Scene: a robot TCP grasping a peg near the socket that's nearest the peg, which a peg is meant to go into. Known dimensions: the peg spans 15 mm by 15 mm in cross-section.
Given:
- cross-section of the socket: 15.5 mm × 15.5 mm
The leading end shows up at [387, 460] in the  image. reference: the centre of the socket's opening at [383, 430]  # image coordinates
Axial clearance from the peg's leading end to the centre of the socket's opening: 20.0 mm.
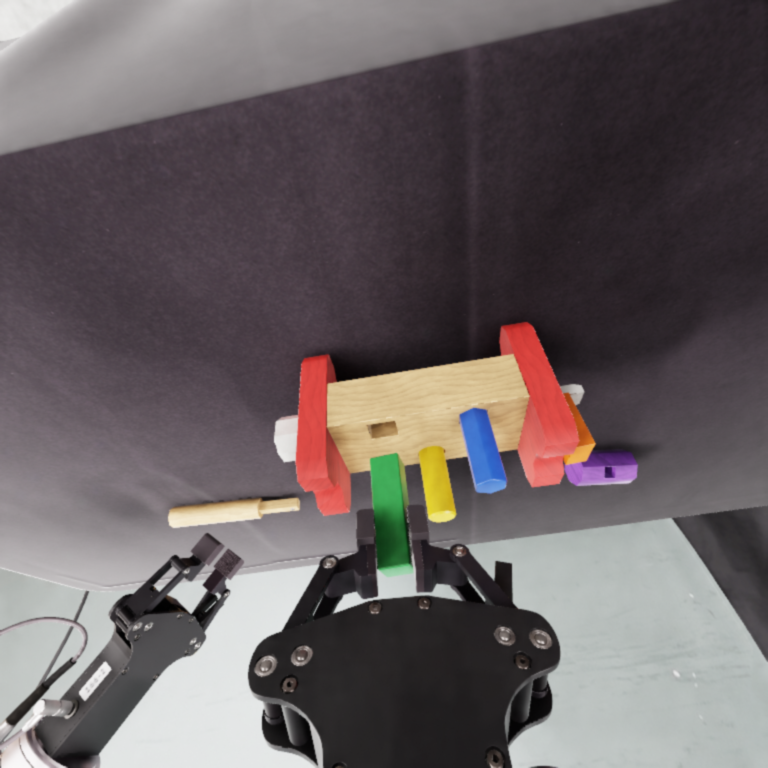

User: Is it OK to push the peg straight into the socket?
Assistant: No. Turn the peg 7° clockwise, as seen from its rear end. Shift the peg 0.5 mm left and 2.4 mm to the far side. Then slide it straight in.
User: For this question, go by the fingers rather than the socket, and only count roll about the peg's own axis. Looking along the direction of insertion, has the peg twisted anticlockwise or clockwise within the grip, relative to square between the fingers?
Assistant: anticlockwise
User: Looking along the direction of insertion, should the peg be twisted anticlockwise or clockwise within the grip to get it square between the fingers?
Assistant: clockwise
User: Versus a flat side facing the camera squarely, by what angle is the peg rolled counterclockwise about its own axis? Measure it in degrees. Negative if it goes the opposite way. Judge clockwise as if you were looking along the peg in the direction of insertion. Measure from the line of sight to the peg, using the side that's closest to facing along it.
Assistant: 13
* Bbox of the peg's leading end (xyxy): [369, 451, 404, 469]
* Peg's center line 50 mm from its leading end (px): [396, 562]
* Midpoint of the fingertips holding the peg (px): [391, 523]
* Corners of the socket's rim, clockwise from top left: [367, 425], [395, 421], [398, 435], [371, 439]
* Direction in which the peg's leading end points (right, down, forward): [-0.08, -0.77, 0.63]
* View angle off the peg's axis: 62°
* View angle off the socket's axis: 58°
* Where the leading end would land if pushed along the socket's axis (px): [384, 428]
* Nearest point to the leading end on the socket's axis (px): [386, 463]
